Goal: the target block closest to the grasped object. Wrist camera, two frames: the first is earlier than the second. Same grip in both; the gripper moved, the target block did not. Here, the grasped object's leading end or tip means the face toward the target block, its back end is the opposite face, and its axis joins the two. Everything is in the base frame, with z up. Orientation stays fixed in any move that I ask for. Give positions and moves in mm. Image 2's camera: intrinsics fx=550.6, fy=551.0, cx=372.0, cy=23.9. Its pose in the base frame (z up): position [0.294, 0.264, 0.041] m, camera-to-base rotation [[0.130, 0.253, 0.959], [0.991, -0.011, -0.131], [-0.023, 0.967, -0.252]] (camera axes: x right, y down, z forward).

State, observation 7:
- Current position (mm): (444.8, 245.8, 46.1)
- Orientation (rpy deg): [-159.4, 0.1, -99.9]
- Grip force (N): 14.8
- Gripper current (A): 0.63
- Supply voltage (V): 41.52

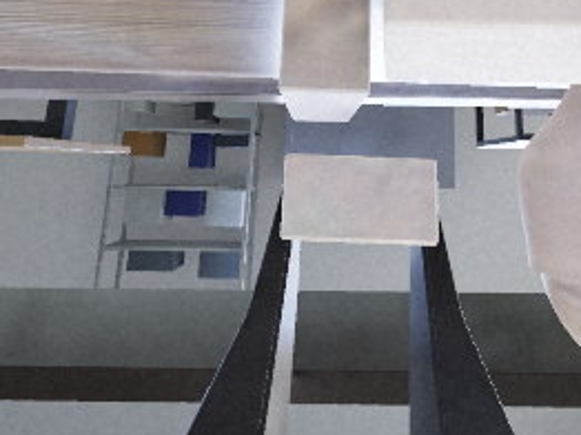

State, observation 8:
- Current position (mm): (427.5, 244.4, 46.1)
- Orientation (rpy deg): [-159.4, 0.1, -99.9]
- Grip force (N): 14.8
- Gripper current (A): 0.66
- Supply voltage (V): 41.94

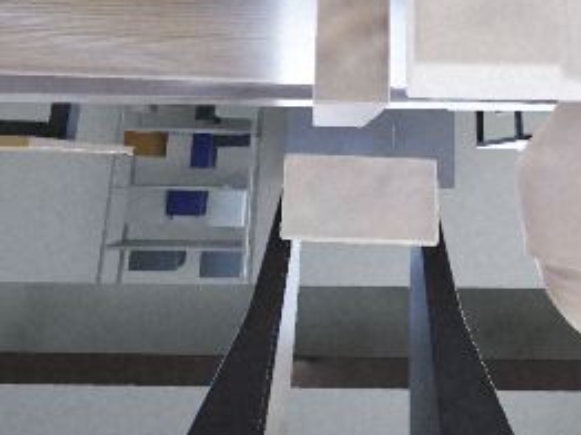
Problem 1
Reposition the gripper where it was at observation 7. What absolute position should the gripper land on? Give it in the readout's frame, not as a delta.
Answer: (444.8, 245.8, 46.1)
